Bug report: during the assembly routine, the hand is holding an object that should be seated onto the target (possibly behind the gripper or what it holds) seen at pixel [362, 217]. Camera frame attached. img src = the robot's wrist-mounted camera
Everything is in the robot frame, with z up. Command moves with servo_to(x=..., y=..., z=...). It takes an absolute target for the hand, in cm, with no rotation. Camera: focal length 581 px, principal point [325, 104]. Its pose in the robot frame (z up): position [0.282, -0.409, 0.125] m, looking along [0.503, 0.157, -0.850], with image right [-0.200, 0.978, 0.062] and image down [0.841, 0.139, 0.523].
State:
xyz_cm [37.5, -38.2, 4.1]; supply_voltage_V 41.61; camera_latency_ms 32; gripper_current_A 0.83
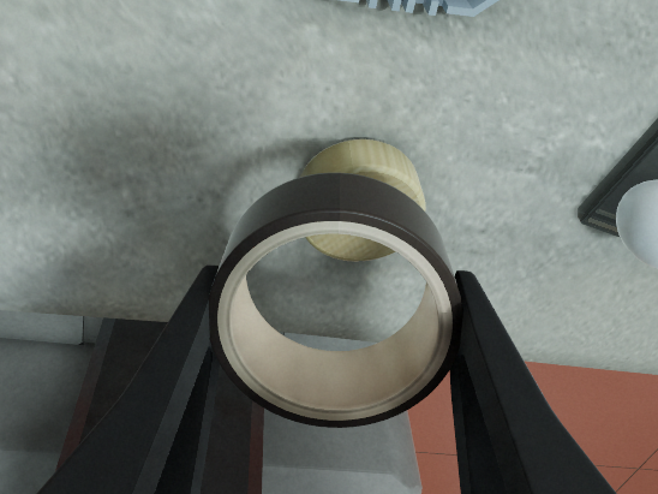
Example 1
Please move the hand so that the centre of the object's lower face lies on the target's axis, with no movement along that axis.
servo_to(x=37.6, y=-37.3, z=4.1)
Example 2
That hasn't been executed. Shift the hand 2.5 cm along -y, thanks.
servo_to(x=37.5, y=-40.7, z=4.1)
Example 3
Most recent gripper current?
0.83 A
